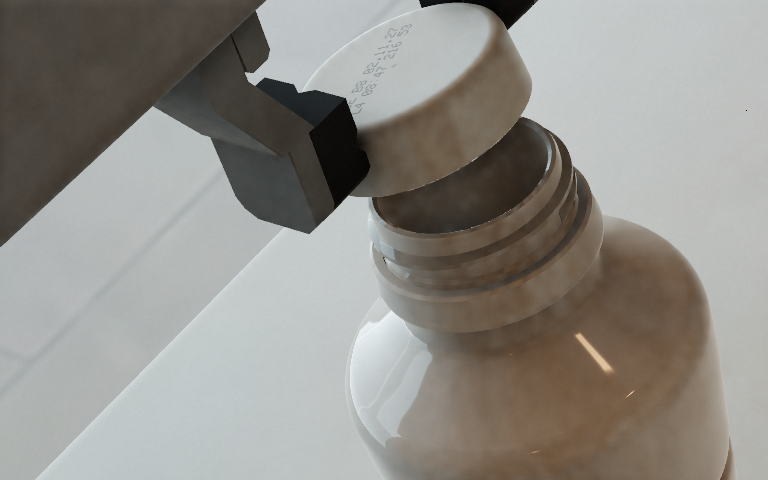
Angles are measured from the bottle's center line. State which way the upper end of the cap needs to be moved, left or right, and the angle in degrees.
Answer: Right, 6 degrees

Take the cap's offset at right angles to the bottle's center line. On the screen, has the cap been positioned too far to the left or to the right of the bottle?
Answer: It has been positioned too far to the left.

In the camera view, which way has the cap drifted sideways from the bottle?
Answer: To the left

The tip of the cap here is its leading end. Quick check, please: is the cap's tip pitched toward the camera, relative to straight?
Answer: Yes

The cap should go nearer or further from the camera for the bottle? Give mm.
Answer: Nearer, 7.2 mm.

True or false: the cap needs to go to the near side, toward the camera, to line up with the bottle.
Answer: True

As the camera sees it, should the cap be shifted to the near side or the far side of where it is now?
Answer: the near side
